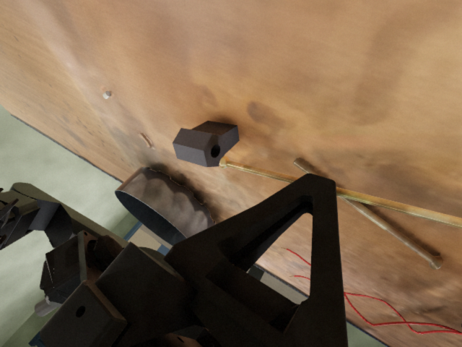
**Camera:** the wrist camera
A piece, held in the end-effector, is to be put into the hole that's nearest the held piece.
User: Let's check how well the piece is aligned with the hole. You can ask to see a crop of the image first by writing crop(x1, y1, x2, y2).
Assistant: crop(190, 100, 290, 200)
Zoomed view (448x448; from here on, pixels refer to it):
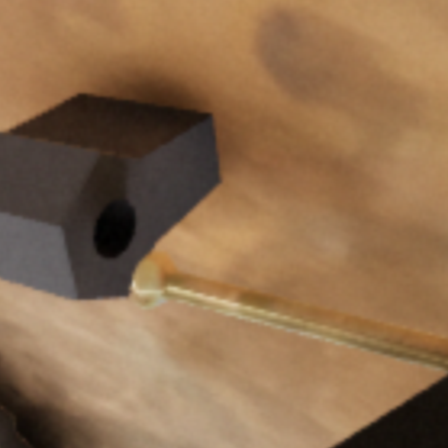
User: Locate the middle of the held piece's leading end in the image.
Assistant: (146, 278)
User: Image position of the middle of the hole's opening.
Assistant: (115, 229)
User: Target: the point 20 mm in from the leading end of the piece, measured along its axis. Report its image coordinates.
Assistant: (271, 310)
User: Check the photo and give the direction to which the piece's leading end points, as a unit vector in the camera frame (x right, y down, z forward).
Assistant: [-0.84, -0.24, 0.49]
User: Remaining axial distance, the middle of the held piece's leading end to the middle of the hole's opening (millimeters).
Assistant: 9.4 mm
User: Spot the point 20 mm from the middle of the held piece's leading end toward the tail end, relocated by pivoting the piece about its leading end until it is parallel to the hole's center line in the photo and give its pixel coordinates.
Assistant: (268, 310)
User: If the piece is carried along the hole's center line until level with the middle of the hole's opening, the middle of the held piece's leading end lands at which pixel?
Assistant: (95, 264)
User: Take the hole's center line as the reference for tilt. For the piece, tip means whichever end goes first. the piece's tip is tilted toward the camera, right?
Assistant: yes
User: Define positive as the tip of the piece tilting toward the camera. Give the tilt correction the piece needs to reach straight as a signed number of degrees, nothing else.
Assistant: -3
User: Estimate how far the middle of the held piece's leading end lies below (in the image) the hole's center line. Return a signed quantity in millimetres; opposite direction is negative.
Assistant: +5.7
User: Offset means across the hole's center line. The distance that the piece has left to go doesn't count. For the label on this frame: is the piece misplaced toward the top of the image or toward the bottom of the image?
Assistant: Bottom
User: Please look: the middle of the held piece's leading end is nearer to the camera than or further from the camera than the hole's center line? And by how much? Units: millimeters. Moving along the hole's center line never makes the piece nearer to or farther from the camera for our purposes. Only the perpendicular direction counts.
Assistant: nearer, 2.5 mm
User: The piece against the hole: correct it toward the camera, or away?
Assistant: away
